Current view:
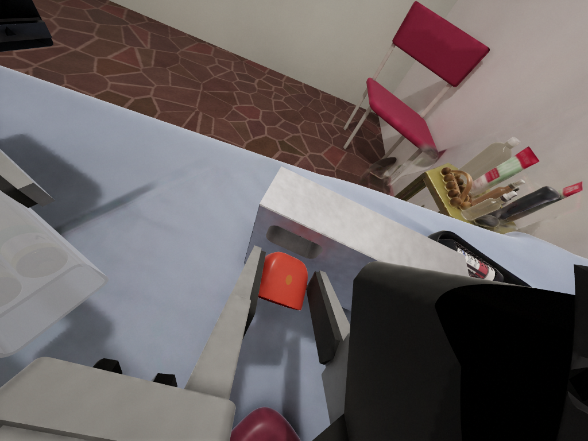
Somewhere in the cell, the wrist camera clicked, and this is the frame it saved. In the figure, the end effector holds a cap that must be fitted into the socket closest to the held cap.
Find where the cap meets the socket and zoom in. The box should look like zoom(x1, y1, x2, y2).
zoom(230, 200, 350, 320)
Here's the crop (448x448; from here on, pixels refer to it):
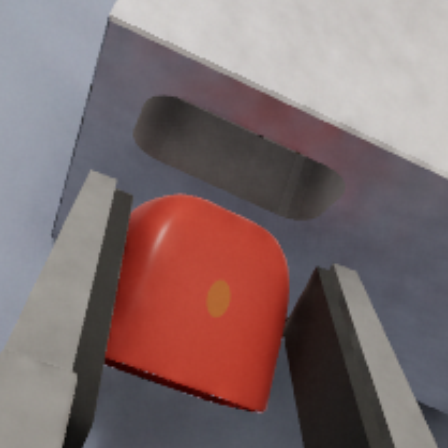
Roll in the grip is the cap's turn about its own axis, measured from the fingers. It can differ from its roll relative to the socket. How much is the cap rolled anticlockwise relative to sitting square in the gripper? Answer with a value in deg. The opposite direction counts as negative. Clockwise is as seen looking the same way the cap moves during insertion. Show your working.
Across its leading end, its midline runs from (163, 188) to (267, 236)
Square in the fingers, that would run from (158, 190) to (274, 234)
So it's rolled about 14° clockwise
Final answer: -14
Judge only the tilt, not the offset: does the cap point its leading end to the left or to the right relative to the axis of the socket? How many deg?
Left, 4°
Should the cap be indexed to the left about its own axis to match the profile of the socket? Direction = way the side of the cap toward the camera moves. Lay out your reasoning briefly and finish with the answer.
Across its leading end, its midline runs from (163, 188) to (267, 236)
Matched to the socket, that would run from (157, 191) to (275, 234)
So it's rolled about 18° to the right
Final answer: Yes
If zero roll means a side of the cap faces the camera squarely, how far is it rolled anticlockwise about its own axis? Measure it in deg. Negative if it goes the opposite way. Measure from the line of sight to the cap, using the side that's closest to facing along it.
-27
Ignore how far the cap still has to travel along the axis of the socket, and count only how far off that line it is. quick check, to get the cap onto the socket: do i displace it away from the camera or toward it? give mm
toward the camera, 4.4 mm
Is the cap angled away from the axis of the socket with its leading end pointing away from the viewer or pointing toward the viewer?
Toward
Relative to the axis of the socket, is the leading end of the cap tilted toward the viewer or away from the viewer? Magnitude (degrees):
Toward, 9°
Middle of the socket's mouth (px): (235, 162)
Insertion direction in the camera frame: [0.31, -0.76, 0.57]
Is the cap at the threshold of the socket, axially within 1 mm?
No
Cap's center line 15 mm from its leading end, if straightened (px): (182, 303)
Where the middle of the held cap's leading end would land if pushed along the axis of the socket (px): (231, 175)
